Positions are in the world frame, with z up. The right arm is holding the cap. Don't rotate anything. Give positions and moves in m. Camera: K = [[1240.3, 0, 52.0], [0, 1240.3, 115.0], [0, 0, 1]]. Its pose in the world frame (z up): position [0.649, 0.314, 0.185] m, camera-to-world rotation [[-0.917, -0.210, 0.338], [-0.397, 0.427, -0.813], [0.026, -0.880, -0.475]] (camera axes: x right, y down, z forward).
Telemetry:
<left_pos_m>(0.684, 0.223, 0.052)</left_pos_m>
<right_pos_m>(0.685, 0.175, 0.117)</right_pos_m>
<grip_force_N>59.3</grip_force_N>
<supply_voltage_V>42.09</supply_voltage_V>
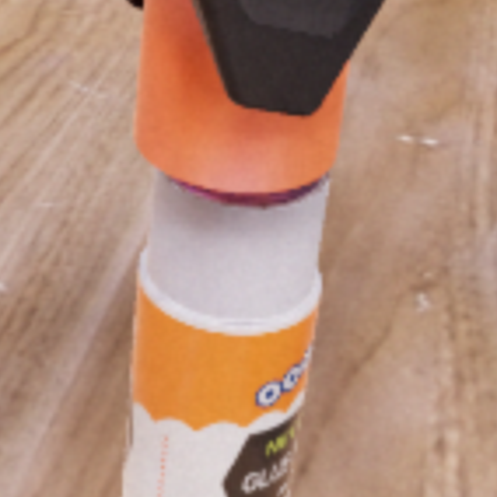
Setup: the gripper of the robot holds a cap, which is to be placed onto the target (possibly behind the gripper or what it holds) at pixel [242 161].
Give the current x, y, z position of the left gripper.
(0.684, 0.223, 0.052)
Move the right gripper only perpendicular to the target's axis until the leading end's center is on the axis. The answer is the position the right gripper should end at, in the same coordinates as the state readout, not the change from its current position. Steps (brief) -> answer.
Now at (0.685, 0.175, 0.117)
Move by (0.000, -0.006, 0.000)
x: 0.685 + 0.000 = 0.685
y: 0.175 - 0.006 = 0.169
z: 0.117 + 0.000 = 0.117
Answer: (0.685, 0.169, 0.117)
